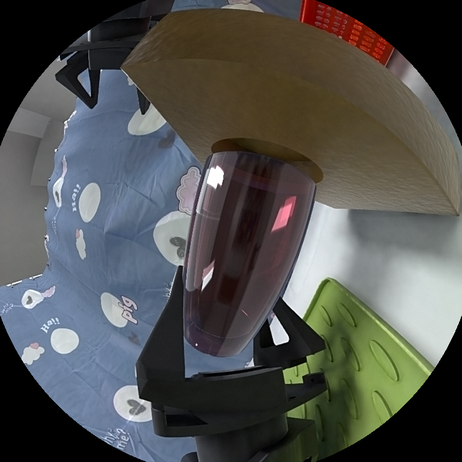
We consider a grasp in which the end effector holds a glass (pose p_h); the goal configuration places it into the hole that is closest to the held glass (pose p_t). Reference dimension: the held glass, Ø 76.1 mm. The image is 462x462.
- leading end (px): (260, 177)
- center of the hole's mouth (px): (266, 165)
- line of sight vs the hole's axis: 73°
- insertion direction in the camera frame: [0.26, -0.96, -0.13]
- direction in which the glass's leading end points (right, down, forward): [0.26, -0.96, -0.06]
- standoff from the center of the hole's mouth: 9.2 mm
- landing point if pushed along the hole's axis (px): (263, 164)

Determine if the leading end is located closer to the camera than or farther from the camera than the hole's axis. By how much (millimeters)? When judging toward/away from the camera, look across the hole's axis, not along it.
Can't tell exactly from this view: somewhere between 6.0 mm closer and 5.0 mm farther. I'd look again from closer, or from another side.

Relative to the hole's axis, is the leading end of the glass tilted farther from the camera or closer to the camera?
farther
